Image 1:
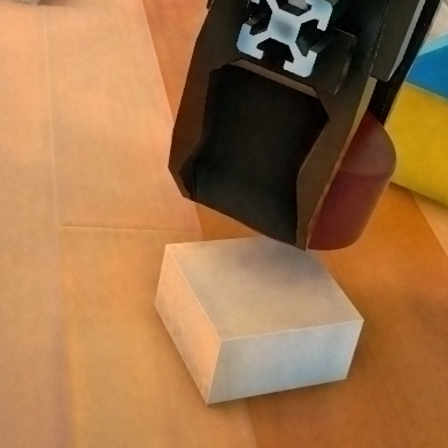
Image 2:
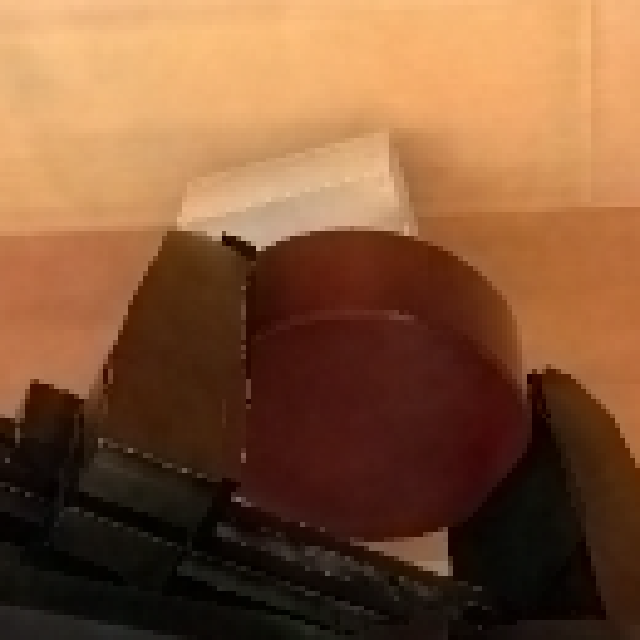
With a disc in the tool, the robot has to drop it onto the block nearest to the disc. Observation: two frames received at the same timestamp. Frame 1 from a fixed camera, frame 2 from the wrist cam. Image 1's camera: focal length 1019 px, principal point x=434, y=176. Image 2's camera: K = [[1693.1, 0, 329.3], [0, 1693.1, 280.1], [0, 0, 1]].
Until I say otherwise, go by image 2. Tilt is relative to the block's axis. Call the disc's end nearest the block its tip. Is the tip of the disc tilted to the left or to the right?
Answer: The tip is tilted to the right.
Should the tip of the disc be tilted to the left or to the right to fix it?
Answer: The tip should be tilted to the left.
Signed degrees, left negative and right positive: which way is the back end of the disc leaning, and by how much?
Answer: -2°
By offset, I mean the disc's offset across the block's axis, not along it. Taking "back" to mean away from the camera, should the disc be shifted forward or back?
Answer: back
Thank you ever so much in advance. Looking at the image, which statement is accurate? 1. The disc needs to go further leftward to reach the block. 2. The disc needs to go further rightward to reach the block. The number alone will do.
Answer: 1
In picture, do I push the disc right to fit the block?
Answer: No
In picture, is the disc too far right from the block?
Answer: Yes
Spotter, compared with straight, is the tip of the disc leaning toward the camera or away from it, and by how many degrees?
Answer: Toward the camera, 16°
